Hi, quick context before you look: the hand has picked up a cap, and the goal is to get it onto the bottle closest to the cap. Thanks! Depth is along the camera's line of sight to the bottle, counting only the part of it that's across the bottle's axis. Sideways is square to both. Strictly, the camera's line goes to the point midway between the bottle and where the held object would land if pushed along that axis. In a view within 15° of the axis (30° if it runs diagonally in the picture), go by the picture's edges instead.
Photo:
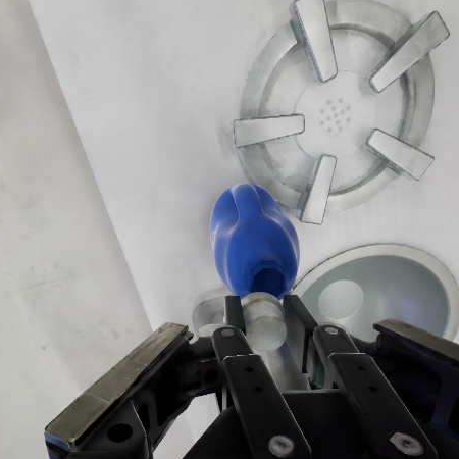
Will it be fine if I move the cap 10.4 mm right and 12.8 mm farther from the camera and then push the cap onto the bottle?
No. That move goes the wrong way. Swing the cap's back end 4° farther from the camera, pivoting on its leading end. Move the cap 10.4 mm right and 12.8 mm closer to the camera. Then slide it straight on.

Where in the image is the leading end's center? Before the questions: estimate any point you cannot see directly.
(258, 313)

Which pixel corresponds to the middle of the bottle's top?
(268, 282)

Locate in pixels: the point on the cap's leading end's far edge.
(266, 333)

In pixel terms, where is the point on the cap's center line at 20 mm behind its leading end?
(264, 330)

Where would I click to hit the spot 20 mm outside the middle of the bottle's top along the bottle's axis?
(276, 300)

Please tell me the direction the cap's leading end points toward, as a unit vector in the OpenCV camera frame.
[0.02, -0.34, 0.94]

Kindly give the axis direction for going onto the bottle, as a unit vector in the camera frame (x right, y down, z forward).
[0.01, -0.41, 0.91]

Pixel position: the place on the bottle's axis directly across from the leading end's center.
(270, 285)

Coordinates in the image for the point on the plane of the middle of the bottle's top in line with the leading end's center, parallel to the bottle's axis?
(257, 310)
